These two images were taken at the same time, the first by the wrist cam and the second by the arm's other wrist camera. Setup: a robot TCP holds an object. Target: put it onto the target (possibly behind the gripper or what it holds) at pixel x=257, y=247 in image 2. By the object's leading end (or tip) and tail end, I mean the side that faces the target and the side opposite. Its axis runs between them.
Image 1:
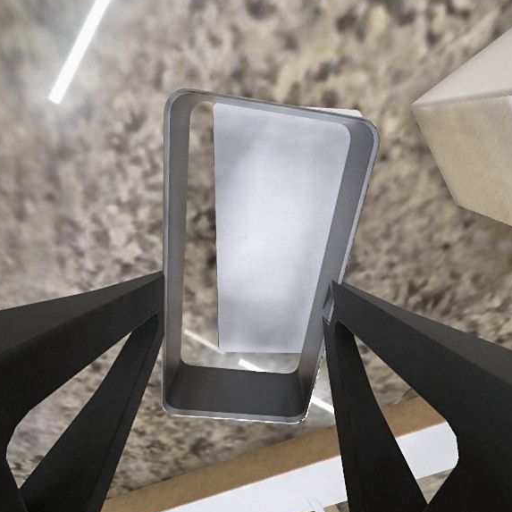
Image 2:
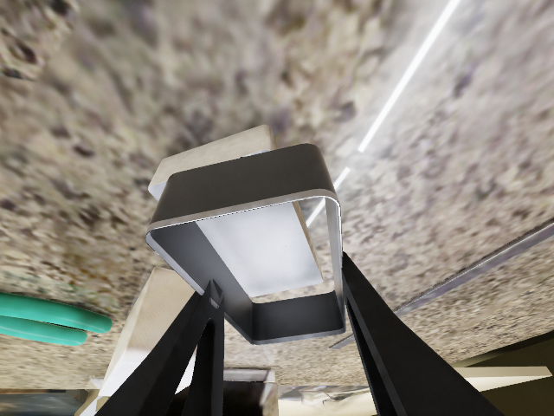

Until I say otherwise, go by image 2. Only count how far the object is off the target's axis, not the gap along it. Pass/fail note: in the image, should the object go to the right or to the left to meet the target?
To the left

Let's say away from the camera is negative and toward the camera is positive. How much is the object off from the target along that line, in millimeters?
+5.8 mm

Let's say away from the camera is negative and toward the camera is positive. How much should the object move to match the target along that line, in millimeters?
-5.8 mm

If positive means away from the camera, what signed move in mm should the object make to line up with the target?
+5.8 mm

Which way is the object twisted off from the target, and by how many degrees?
Clockwise, 5°
